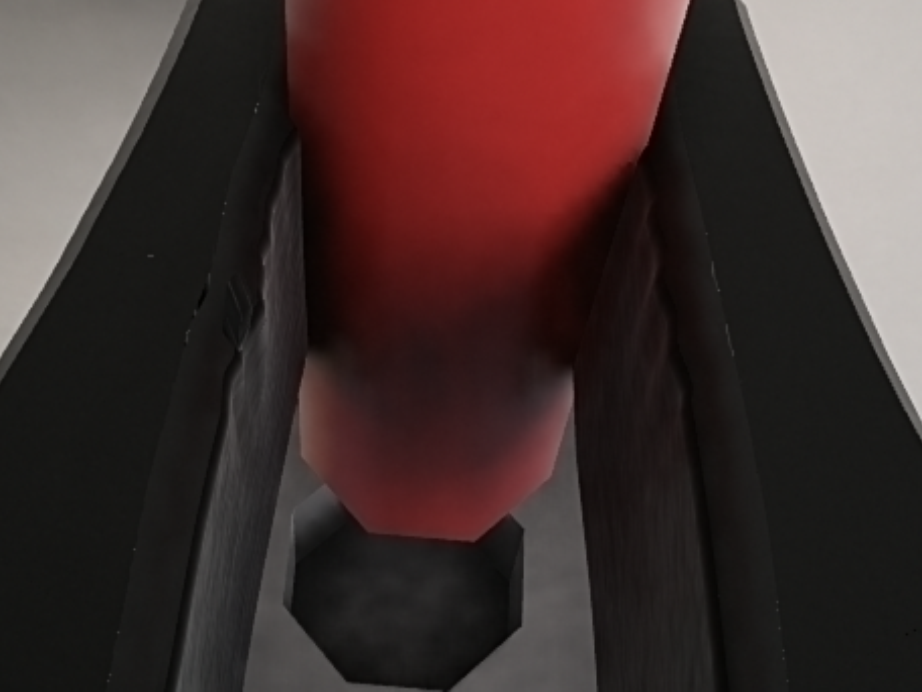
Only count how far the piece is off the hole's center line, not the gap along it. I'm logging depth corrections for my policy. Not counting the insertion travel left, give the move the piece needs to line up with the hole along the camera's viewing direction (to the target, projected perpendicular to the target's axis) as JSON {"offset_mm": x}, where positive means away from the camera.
{"offset_mm": -3}

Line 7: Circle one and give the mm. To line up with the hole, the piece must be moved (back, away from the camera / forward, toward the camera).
Forward, toward the camera, 3 mm

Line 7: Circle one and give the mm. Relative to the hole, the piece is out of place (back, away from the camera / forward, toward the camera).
Back, away from the camera, 3 mm
